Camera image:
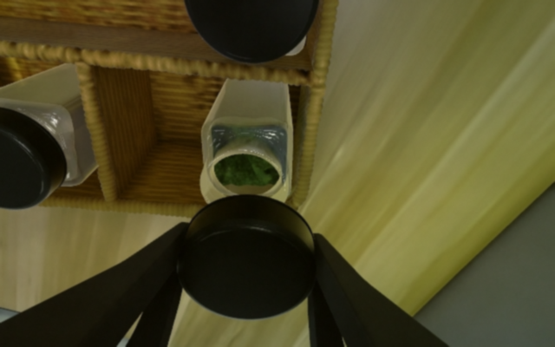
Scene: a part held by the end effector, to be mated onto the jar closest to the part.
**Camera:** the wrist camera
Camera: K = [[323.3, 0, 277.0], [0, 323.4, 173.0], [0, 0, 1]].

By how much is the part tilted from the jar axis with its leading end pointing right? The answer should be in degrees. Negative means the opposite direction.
0
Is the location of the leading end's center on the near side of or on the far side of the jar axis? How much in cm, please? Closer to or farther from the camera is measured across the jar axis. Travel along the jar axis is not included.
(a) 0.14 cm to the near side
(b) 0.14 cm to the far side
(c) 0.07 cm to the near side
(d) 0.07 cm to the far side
b
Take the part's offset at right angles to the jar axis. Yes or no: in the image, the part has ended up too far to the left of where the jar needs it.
No
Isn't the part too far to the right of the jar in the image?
Yes
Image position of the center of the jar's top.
(244, 188)
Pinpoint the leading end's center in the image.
(250, 247)
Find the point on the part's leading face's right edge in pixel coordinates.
(313, 254)
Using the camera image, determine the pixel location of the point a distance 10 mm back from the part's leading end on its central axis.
(247, 269)
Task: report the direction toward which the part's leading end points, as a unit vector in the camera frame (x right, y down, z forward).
[0.01, -0.51, 0.86]
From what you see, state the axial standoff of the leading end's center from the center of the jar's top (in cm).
3.25
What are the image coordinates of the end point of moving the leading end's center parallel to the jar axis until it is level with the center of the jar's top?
(256, 192)
